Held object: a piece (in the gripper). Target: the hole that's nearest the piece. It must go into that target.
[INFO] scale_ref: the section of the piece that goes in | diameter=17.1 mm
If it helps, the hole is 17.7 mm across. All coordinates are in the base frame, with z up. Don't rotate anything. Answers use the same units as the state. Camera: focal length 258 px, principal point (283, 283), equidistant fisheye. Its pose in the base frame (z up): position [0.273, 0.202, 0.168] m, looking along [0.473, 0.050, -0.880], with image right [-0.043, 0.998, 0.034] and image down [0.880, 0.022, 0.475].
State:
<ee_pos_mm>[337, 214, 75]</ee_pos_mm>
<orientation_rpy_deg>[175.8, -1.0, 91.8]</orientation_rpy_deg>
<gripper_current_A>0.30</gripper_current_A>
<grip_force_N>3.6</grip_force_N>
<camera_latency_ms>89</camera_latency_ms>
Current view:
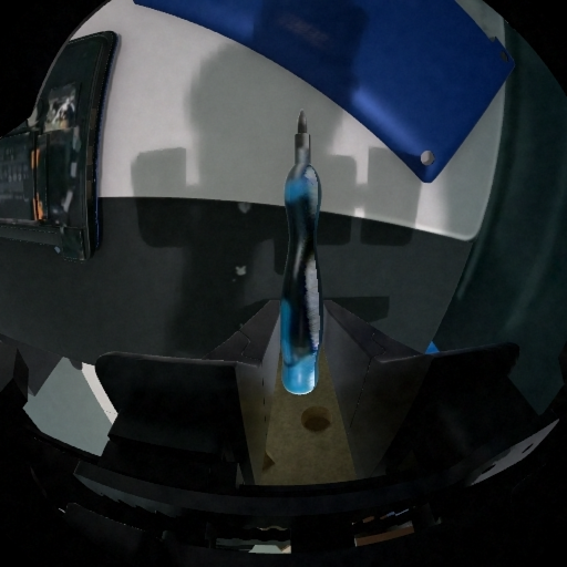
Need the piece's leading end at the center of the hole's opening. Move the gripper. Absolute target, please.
[366, 226, 76]
